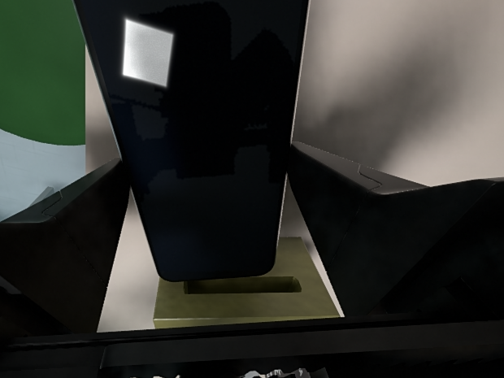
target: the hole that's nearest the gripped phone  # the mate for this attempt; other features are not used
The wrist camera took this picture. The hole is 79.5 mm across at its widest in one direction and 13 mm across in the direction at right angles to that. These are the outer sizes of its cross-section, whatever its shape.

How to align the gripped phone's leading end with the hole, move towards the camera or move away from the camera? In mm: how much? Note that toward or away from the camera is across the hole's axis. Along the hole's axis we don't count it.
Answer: Away, 3.8 mm
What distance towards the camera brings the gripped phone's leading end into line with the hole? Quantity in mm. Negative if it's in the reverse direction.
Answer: -3.8
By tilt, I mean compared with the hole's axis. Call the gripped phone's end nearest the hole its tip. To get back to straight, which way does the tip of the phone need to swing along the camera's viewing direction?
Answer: Away from the camera
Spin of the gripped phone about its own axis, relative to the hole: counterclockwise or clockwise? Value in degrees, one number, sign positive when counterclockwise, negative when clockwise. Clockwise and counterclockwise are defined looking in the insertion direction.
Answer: 0
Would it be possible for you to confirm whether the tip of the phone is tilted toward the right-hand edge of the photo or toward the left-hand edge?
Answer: It is tilted toward the right-hand edge.
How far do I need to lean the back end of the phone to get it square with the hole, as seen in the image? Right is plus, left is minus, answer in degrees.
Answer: 6°
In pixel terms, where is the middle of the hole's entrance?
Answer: (241, 284)
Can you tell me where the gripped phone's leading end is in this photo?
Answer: (216, 276)
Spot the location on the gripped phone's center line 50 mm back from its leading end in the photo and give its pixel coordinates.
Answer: (210, 212)
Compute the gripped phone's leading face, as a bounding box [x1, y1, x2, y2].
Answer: [168, 269, 263, 283]
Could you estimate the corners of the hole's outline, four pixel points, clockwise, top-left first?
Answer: (183, 277), (296, 276), (303, 292), (182, 294)
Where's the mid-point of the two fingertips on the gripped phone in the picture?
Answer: (202, 161)
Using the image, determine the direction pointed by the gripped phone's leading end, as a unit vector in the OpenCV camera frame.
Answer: [0.08, 0.80, 0.59]
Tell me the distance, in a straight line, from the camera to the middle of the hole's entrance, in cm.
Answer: 16.3 cm
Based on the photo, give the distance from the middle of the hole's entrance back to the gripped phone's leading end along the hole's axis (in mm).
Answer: 9.8 mm
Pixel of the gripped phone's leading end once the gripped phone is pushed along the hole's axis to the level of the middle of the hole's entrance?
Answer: (215, 285)
